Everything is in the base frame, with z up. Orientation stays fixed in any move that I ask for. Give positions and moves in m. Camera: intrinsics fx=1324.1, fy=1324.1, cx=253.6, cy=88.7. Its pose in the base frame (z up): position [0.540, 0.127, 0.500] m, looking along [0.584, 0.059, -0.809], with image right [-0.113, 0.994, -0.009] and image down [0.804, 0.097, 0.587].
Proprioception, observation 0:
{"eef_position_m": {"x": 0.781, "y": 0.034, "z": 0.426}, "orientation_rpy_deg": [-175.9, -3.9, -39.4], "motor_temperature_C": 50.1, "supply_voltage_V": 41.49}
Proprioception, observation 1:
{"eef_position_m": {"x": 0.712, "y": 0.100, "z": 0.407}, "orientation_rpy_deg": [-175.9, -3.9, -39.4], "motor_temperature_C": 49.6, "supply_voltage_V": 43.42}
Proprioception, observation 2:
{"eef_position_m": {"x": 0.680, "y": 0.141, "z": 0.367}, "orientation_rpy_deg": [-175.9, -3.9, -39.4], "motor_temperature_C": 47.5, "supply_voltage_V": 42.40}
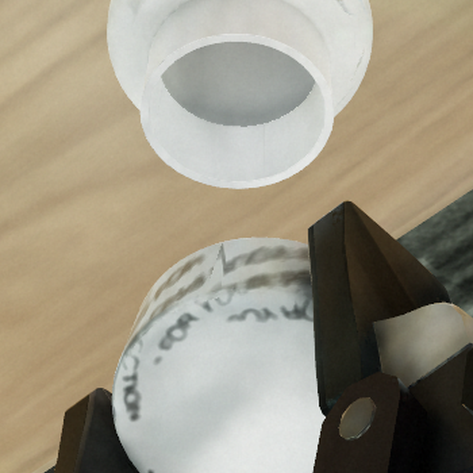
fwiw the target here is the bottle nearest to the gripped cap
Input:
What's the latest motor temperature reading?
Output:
47.5 C
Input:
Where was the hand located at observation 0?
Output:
{"x": 0.781, "y": 0.034, "z": 0.426}
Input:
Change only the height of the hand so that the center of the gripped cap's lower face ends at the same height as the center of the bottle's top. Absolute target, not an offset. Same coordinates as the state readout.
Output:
{"x": 0.680, "y": 0.141, "z": 0.331}
